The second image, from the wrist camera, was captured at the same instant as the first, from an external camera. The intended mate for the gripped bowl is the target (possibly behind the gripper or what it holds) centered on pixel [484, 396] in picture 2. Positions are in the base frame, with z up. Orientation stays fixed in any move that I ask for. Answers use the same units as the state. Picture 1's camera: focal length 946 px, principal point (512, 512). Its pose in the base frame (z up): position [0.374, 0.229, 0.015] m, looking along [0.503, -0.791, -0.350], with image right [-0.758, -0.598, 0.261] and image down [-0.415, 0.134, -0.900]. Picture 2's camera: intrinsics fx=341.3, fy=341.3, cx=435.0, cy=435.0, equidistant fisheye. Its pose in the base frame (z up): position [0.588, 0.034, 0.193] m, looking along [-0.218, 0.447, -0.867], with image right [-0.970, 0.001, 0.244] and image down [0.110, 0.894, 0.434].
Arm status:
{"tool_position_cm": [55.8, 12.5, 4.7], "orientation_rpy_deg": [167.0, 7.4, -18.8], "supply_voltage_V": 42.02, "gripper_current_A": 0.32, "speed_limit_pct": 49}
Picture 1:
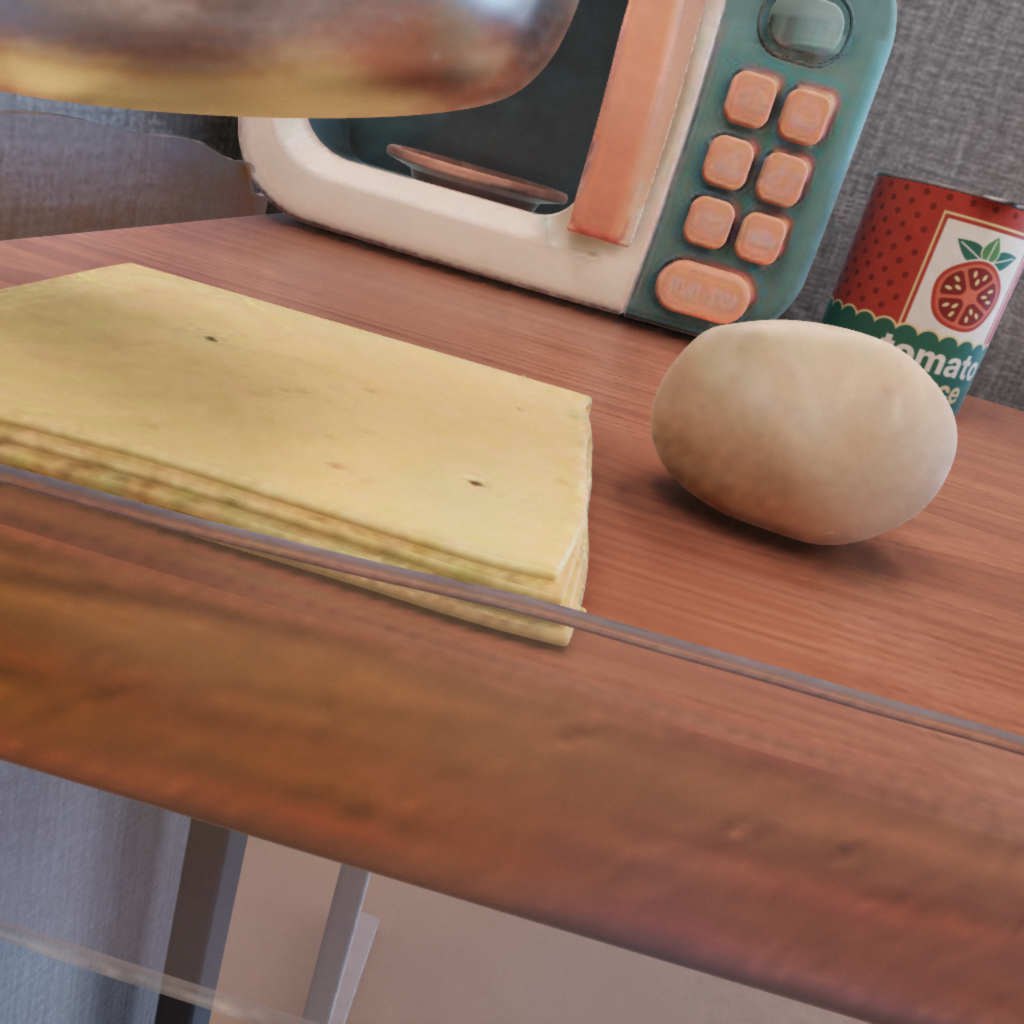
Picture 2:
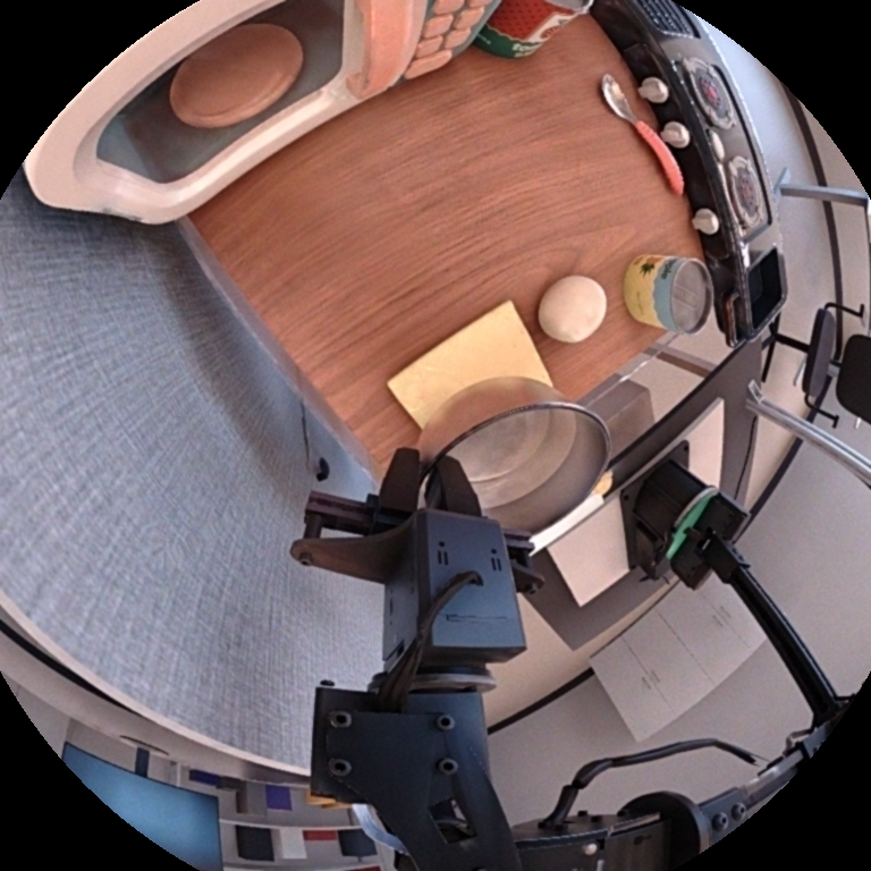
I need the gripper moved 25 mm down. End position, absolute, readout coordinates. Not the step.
[55.8, 12.5, 2.2]
